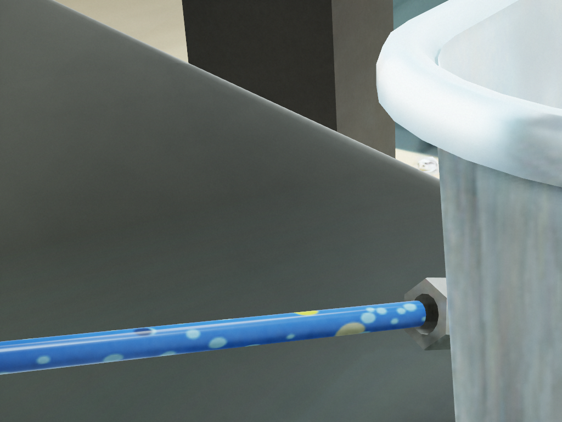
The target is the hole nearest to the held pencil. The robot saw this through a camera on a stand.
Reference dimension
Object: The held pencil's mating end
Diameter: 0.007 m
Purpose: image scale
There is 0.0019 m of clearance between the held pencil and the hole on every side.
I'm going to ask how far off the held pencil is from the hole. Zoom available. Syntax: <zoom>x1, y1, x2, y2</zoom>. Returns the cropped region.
<zoom>300, 240, 460, 400</zoom>
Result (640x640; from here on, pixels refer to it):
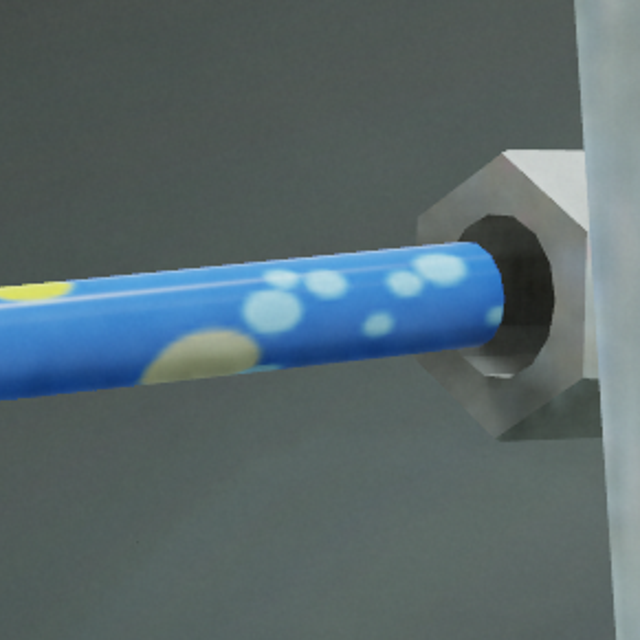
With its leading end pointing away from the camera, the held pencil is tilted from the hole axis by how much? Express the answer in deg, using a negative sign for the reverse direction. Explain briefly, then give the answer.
Leading end at (473, 294)
30 mm back along its center line: (97, 334)
If it were straight, that would be at (117, 299)
The difference has a component of 23.6 px farther from the camera
At about 9.85 px/mm, that's 23.6 / 9.85 = 2.4 mm
Its tail end leans asin(2.4 / 30) = 5° that way, so its leading end points closer to the camera
=> -5
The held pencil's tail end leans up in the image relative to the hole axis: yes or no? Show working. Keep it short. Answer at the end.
Leading end at (473, 294)
30 mm back along its center line: (97, 334)
If it were straight, that would be at (117, 299)
The difference has a component of 34.7 px down in the image
At about 16.02 px/mm, that's 34.7 / 16.02 = 2.2 mm
Its tail end leans asin(2.2 / 30) = 4° that way, so its leading end points up in the image
=> no
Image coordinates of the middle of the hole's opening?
(498, 295)
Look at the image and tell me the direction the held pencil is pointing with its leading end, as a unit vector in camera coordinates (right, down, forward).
[0.85, -0.04, 0.52]
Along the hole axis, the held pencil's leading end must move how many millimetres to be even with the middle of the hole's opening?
2.1 mm
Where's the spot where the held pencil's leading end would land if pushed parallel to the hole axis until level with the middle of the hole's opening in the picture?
(496, 293)
